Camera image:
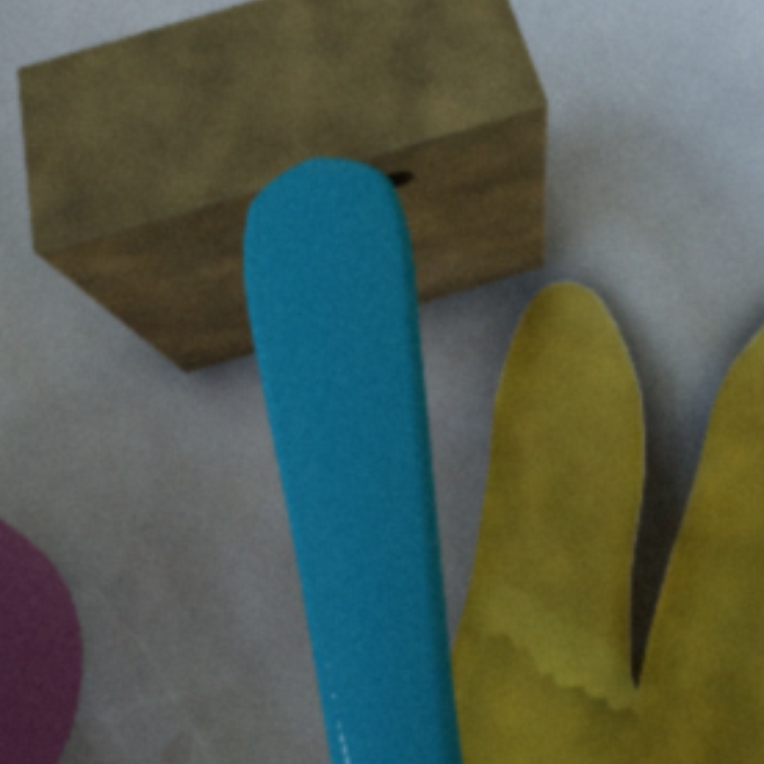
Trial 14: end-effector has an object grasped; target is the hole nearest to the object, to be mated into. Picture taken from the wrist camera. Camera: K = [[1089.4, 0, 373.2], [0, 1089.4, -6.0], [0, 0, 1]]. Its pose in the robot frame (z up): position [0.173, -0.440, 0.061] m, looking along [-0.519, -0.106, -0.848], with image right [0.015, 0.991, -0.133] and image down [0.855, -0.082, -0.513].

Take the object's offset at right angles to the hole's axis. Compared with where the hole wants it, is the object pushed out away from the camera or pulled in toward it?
Pulled in

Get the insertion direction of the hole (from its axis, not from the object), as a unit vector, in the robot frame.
[-0.97, -0.24, 0.00]

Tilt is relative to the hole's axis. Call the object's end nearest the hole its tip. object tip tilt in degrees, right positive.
5

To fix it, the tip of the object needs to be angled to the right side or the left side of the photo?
It needs to be angled to the left side.

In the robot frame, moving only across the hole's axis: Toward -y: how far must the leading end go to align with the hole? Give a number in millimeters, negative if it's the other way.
-1.6

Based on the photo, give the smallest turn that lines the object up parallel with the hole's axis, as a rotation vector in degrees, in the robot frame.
[-3, 13, 4]

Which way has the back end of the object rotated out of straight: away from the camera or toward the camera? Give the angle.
Toward the camera, 14°

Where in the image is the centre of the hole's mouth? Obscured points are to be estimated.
(341, 195)

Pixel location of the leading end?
(314, 166)

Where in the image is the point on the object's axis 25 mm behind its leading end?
(335, 317)

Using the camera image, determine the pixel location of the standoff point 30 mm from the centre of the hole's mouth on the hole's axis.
(388, 379)

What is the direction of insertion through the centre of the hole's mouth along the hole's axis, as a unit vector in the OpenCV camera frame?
[-0.25, -0.81, 0.53]

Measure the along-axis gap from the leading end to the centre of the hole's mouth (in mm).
1.7

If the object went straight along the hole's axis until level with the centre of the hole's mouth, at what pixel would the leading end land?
(312, 156)

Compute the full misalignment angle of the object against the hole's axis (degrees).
14
